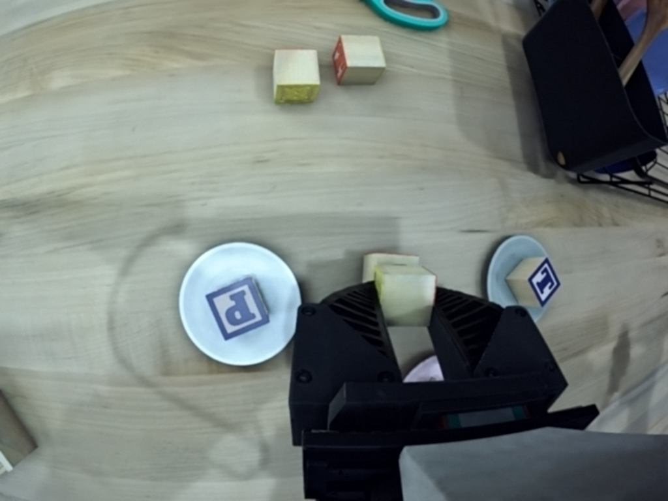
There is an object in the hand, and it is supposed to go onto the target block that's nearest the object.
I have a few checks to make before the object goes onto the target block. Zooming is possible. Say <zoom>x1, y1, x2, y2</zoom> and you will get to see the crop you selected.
<zoom>350, 240, 490, 380</zoom>
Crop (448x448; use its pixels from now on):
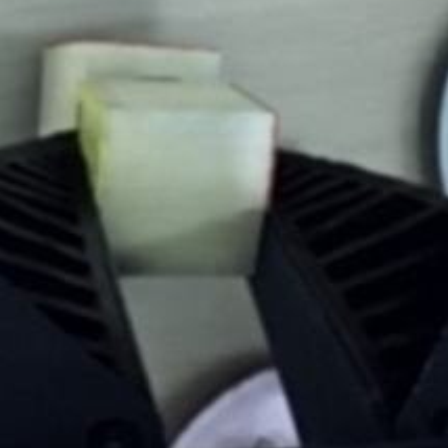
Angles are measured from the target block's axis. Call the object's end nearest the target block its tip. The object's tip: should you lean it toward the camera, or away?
toward
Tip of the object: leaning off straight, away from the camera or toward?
Away
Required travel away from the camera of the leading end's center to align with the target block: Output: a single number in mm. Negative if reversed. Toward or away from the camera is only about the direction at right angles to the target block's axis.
2.4
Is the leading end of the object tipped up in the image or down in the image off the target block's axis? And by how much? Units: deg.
11.8° up
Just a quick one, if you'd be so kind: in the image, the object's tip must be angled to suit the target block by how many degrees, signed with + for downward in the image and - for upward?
+11.8°
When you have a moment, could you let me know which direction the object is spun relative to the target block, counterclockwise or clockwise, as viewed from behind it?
Counterclockwise
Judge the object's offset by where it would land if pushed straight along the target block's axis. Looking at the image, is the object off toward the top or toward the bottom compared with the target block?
It's off toward the bottom of the image.
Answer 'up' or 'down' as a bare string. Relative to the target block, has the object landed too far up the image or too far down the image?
down
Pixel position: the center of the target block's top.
(151, 118)
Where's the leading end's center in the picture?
(149, 154)
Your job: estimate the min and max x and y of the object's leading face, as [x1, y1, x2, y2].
[66, 77, 230, 226]
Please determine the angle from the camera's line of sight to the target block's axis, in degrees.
22.7
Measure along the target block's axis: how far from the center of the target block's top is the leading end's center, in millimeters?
6.4 mm
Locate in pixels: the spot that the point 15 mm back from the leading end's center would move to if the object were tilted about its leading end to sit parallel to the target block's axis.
(181, 159)
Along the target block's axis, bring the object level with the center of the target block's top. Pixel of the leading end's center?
(136, 152)
